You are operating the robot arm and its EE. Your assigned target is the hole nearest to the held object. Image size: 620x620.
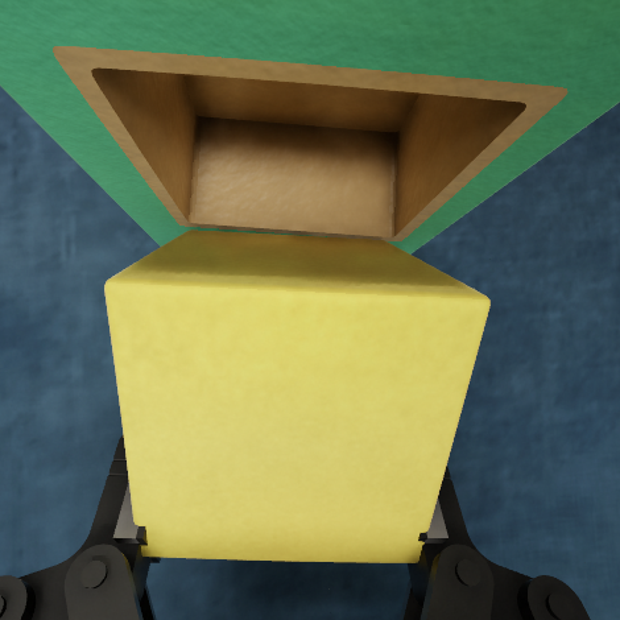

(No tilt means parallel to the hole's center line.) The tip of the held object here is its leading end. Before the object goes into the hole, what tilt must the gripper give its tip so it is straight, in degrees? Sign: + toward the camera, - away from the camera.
-25°
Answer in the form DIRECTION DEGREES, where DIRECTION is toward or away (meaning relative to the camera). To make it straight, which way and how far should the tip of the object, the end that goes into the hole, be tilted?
away 25
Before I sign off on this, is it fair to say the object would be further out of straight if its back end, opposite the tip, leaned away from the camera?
Yes
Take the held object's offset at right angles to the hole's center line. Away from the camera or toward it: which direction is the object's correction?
Toward the camera.
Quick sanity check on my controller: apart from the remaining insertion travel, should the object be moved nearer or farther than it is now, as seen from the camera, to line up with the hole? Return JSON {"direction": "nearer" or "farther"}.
{"direction": "nearer"}
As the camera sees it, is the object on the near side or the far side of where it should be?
the far side
